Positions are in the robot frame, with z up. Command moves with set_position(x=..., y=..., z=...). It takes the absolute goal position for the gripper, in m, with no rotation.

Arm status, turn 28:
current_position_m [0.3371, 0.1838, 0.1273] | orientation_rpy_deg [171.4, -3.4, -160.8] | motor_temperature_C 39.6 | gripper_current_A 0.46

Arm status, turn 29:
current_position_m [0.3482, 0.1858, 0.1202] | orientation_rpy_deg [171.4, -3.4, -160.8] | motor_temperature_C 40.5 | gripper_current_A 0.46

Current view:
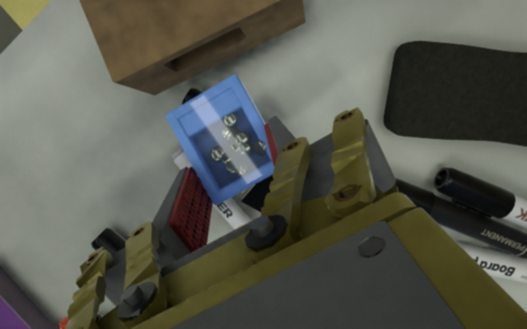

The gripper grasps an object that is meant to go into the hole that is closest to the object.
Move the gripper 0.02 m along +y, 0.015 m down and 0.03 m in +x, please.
set_position(x=0.3782, y=0.2058, z=0.1052)
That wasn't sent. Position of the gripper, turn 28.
[0.3371, 0.1838, 0.1273]
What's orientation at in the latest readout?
[171.4, -3.4, -160.8]
